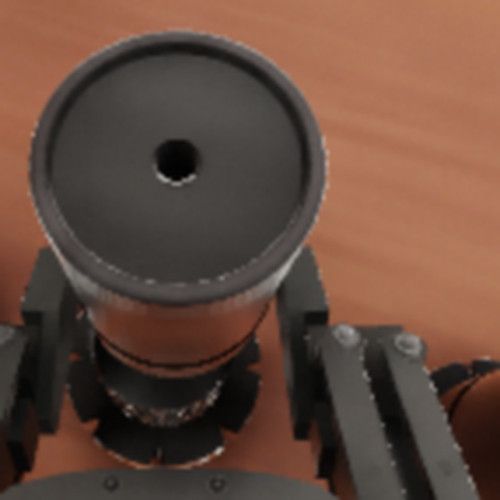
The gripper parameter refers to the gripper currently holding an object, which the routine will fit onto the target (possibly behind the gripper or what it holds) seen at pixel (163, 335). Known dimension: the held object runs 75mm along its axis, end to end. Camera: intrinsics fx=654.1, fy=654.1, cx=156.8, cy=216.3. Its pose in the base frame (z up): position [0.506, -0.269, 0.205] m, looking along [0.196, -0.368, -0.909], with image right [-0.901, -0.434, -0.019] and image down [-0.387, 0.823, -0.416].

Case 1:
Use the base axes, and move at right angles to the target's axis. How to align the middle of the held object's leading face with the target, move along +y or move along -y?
+y
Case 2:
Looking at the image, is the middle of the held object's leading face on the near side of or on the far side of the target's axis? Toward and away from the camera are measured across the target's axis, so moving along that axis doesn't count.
far side
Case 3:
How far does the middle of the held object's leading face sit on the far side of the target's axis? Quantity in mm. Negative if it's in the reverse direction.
10.5
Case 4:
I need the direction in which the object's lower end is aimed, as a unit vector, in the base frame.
[0.04, -0.08, -1.00]
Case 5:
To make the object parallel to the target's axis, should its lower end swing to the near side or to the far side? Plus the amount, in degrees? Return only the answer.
near side, 5°
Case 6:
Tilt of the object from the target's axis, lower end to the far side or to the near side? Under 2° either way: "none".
far side
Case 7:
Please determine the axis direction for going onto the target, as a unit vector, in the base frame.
[0.00, 0.00, -1.00]
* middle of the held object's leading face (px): [173, 285]
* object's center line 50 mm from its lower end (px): [175, 217]
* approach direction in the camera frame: [0.02, 0.42, 0.91]
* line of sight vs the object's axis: 13°
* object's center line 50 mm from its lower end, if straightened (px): [175, 191]
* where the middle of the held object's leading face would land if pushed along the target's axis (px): [173, 293]
